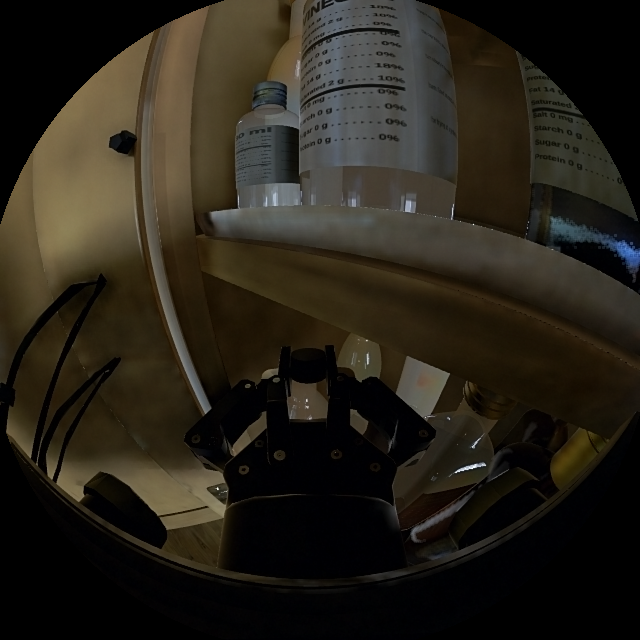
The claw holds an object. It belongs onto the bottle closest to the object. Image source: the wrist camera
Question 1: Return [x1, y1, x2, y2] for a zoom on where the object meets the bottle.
[240, 320, 340, 420]
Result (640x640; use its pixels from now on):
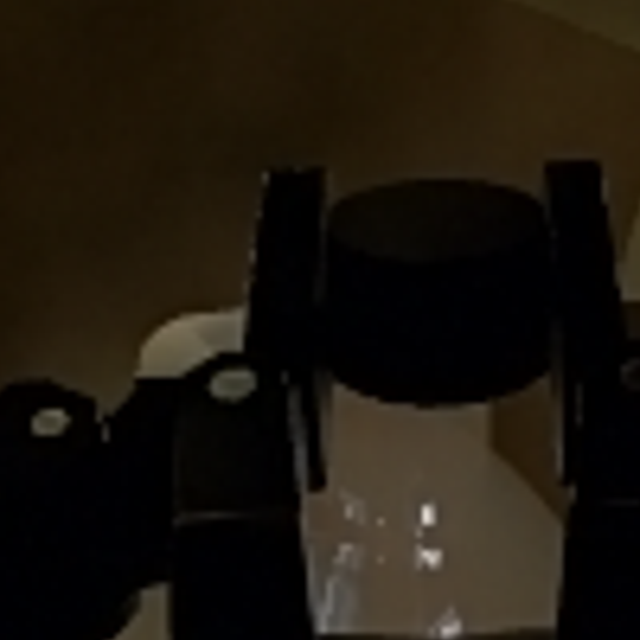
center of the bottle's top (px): [392, 383]
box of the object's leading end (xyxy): [324, 304, 556, 408]
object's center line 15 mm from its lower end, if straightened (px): [437, 263]
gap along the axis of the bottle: 5.0 mm
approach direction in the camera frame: [0.00, 0.87, 0.49]
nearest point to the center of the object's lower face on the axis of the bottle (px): [391, 356]
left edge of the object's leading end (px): [323, 357]
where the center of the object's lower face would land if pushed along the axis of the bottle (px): [441, 380]
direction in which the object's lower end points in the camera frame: [0.02, 0.97, 0.23]
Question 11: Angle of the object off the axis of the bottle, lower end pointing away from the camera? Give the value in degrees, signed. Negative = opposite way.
-16
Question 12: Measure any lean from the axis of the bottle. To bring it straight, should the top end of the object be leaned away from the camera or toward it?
Lean it 16 degrees toward the camera.
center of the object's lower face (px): [440, 353]
